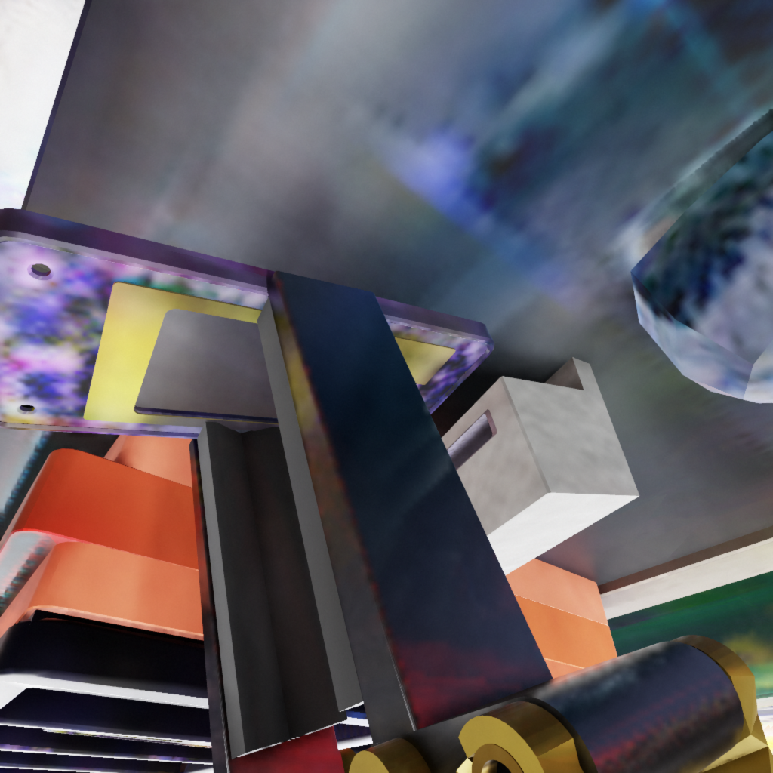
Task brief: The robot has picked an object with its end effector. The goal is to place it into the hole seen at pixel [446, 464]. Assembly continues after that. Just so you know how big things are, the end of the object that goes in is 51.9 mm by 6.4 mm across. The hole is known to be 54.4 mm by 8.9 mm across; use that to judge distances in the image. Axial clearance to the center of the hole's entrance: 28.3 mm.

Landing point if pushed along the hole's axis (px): (516, 404)
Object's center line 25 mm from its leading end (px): (365, 383)
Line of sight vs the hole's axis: 54.6°

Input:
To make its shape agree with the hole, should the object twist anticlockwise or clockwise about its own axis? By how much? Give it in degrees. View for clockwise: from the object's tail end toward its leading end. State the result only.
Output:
Clockwise, 0.2°

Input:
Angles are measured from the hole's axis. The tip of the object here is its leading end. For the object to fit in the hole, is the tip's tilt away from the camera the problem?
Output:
Yes

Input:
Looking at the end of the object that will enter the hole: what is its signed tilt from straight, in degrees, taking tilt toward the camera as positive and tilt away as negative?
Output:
-5.3°
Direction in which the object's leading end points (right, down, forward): [0.83, 0.11, 0.55]
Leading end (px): (440, 393)
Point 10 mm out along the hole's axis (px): (423, 463)

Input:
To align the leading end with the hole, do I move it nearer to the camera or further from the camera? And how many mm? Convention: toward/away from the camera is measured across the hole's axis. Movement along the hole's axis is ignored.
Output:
Further, 34.1 mm

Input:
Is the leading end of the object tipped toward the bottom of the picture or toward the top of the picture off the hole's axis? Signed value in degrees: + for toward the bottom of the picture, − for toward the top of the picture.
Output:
-1.1
